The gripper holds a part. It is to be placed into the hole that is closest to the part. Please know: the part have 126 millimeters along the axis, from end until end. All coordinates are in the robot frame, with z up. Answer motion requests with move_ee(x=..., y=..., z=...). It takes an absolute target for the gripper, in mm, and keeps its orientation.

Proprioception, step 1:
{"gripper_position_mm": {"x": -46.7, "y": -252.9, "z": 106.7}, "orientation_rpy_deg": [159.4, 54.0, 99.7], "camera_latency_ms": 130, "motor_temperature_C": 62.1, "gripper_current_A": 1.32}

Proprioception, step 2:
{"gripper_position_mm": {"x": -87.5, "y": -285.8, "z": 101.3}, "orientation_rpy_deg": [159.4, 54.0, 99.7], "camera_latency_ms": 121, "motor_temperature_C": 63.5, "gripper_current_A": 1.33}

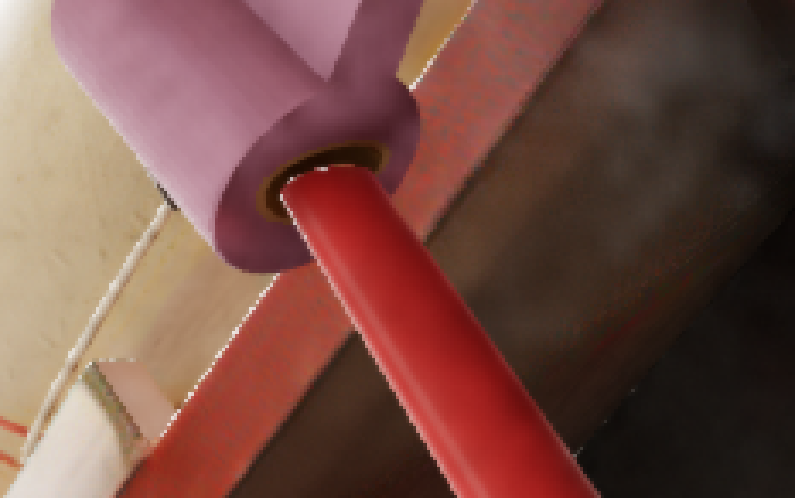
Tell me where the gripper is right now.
{"x": -87.5, "y": -285.8, "z": 101.3}
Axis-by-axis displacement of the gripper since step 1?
{"x": -40.8, "y": -32.9, "z": -5.4}
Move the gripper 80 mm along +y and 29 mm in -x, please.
move_ee(x=-116.5, y=-205.8, z=101.3)
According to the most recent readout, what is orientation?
[159.4, 54.0, 99.7]
